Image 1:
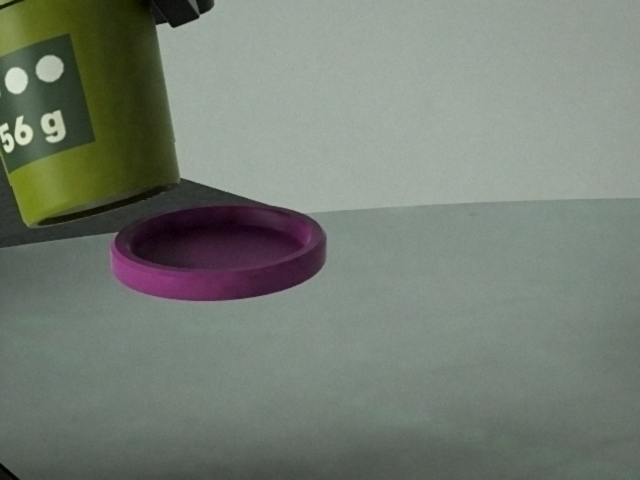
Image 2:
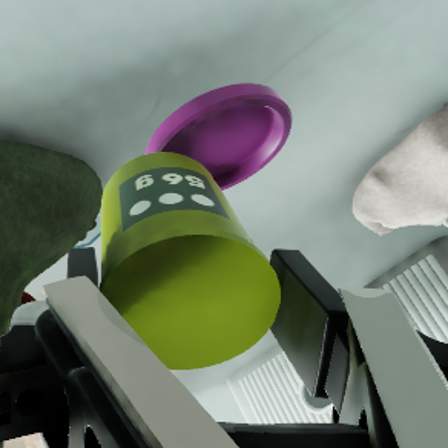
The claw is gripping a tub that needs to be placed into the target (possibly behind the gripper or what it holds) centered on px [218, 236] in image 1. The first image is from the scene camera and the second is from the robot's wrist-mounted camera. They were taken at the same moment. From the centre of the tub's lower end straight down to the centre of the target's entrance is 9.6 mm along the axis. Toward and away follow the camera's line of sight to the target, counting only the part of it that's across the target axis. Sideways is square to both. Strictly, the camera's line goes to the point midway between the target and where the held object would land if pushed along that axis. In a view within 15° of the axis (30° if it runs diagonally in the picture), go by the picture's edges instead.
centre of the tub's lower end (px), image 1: x=104, y=205
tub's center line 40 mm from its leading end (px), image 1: x=55, y=38
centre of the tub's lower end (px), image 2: x=159, y=200
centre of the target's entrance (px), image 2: x=222, y=152
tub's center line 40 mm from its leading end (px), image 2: x=176, y=283
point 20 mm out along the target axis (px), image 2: x=248, y=200
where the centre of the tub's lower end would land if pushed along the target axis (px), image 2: x=148, y=177
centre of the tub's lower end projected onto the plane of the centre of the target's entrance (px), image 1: x=107, y=245

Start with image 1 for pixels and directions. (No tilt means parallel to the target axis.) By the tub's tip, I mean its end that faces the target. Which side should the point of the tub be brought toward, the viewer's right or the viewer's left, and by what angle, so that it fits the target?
The viewer's left, 13°

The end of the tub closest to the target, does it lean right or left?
It leans right.

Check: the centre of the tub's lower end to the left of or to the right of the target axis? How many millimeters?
left, 25.7 mm

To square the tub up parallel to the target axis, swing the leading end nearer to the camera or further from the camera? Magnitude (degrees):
further, 24 degrees

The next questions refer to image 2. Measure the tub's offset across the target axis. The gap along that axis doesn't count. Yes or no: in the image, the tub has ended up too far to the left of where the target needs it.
Yes

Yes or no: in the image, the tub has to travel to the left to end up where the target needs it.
No

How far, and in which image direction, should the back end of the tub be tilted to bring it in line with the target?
5° to the right

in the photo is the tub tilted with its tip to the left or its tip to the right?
right
